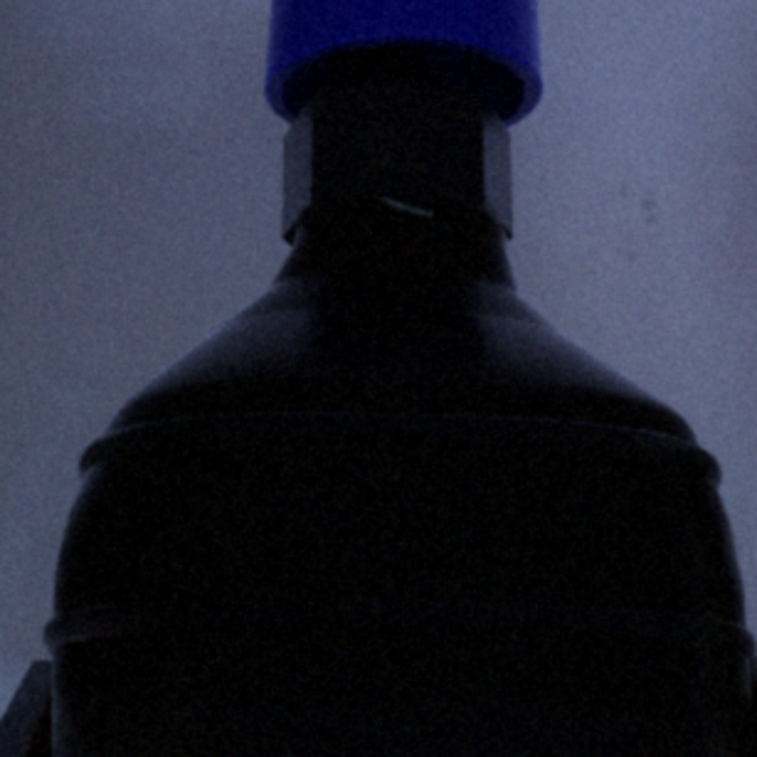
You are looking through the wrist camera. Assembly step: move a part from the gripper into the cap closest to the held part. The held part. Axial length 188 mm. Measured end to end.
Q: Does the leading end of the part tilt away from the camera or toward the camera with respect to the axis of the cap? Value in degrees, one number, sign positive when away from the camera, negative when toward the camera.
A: +7.5
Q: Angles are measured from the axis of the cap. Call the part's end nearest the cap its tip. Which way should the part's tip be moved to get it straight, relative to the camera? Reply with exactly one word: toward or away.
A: toward
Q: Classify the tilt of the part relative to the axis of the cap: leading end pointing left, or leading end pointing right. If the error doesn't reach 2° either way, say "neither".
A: neither
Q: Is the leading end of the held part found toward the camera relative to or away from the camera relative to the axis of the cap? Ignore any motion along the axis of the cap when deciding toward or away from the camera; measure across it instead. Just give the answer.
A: Away
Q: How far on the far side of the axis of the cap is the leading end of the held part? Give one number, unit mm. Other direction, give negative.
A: +5.4
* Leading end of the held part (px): (396, 134)
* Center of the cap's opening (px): (402, 97)
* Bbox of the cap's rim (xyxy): [281, 44, 524, 142]
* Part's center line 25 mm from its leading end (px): (396, 328)
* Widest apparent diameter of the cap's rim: 243 px
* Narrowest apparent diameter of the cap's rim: 99 px
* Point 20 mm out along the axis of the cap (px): (400, 263)
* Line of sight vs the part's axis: 61.0°
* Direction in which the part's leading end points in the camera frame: [0.01, -0.96, 0.27]
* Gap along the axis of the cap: 2.4 mm
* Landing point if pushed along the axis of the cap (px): (396, 115)
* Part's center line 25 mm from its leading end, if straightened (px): (394, 336)
